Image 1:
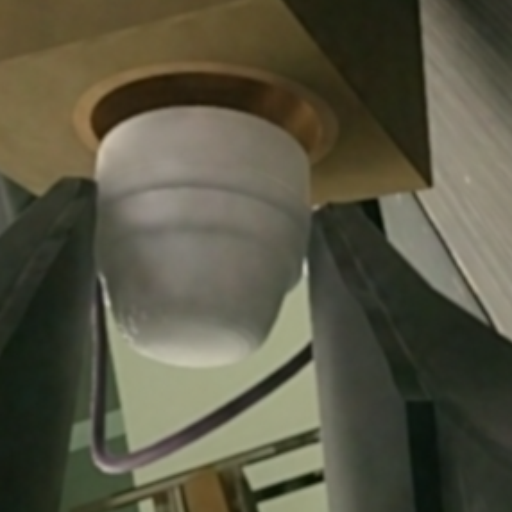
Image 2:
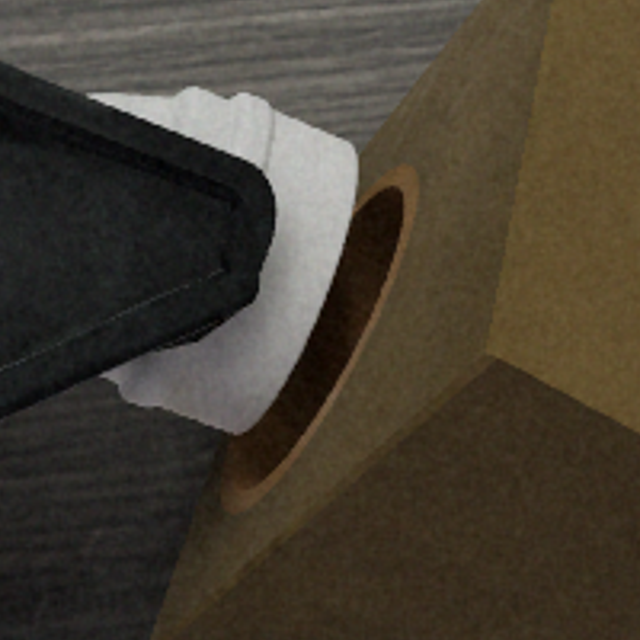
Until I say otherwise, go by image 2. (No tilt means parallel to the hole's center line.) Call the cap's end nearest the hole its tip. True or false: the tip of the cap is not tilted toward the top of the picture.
False
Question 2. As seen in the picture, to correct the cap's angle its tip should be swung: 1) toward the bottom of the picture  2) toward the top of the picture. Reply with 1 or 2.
1
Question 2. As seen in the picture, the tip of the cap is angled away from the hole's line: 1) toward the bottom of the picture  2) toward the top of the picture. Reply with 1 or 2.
2
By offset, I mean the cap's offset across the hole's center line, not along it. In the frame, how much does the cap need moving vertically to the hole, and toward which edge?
3.4 mm, toward the bottom edge
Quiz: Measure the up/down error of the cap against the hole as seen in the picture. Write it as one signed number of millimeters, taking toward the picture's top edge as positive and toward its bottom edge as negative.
+3.4 mm
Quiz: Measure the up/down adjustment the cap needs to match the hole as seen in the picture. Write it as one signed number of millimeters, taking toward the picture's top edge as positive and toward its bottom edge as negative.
-3.4 mm
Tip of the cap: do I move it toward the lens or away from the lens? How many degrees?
Toward the lens, 2°
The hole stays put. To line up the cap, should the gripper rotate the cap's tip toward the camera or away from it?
Rotate the tip 2° toward the camera.
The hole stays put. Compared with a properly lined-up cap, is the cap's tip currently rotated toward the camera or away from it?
The tip is rotated 2° away from the camera.
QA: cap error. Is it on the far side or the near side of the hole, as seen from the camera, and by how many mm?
Far side, 0.7 mm
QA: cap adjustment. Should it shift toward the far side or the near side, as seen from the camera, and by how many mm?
Near side, 0.7 mm
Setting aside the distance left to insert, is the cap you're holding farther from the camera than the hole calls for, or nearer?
Farther
